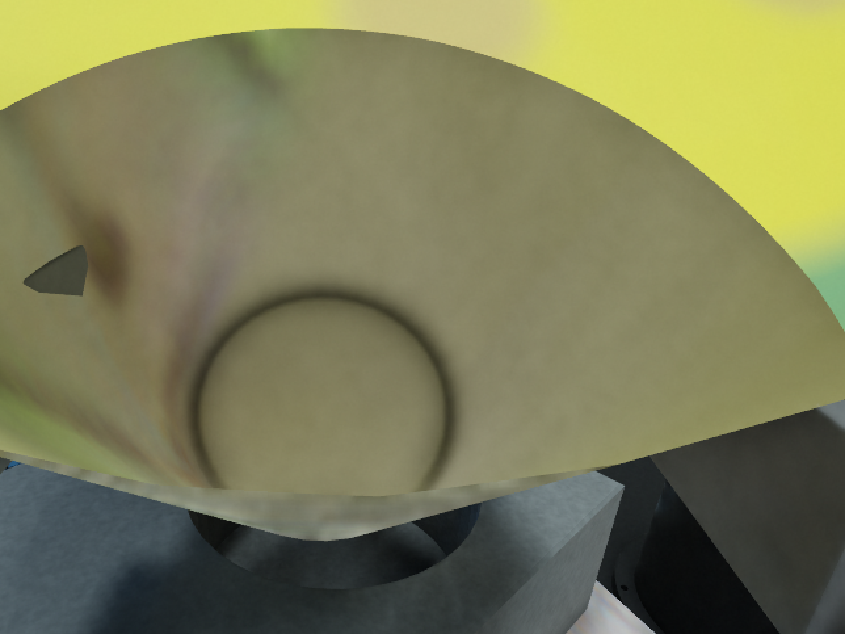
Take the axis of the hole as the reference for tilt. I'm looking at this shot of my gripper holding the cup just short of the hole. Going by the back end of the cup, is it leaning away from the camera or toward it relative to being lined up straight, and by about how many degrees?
Toward the camera, 38.0°
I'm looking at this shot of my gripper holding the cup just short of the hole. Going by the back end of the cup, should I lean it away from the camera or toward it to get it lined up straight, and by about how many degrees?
Away from the camera, 38.0°
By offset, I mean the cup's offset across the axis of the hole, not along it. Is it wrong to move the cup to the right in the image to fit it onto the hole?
No
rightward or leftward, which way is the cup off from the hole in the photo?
leftward
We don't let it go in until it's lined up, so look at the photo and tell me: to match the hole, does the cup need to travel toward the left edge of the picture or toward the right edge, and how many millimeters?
Toward the right edge, 3 mm
